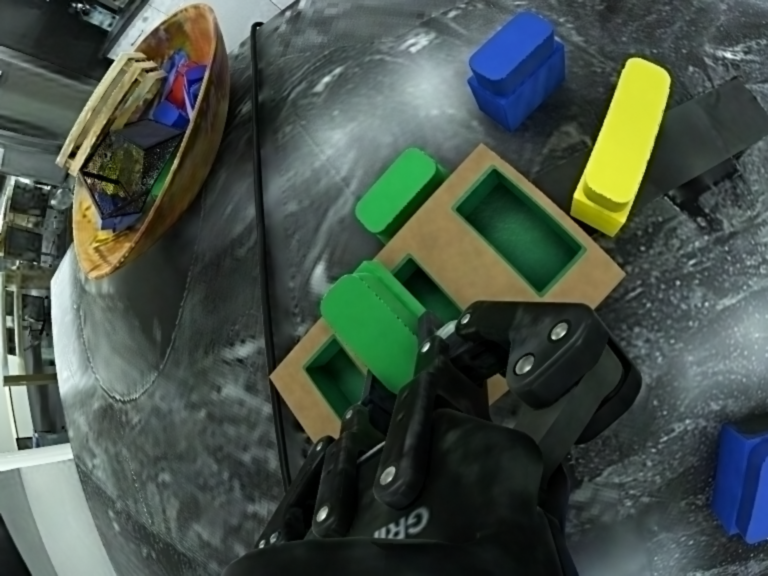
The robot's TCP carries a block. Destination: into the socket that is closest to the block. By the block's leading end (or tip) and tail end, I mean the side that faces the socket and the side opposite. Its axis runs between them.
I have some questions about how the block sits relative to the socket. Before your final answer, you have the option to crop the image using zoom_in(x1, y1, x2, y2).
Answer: zoom_in(300, 220, 550, 470)
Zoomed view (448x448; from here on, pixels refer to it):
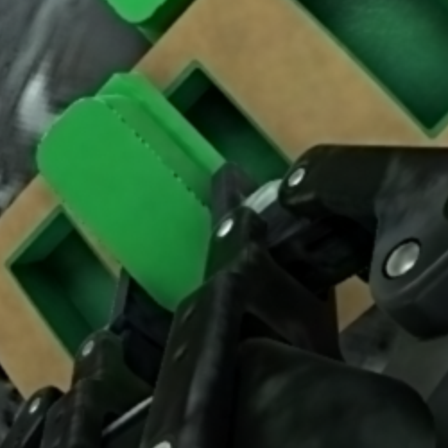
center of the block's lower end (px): [176, 182]
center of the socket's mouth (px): [228, 176]
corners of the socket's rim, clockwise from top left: [197, 65], [338, 219], [258, 290], [130, 137]
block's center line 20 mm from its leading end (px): [154, 195]
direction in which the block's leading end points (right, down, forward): [0.33, -0.08, 0.94]
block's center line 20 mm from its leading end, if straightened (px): [146, 184]
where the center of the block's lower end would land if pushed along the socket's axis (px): [189, 182]
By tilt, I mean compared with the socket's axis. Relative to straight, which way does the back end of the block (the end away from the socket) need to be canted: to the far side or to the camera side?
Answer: Far side
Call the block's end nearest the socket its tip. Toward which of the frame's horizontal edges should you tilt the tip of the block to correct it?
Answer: Toward the bottom edge
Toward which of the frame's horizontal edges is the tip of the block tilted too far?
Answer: Toward the top edge
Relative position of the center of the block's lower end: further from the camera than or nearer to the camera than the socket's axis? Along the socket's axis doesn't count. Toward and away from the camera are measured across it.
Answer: further
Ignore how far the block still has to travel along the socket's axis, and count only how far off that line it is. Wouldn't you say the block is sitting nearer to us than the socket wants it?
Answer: No
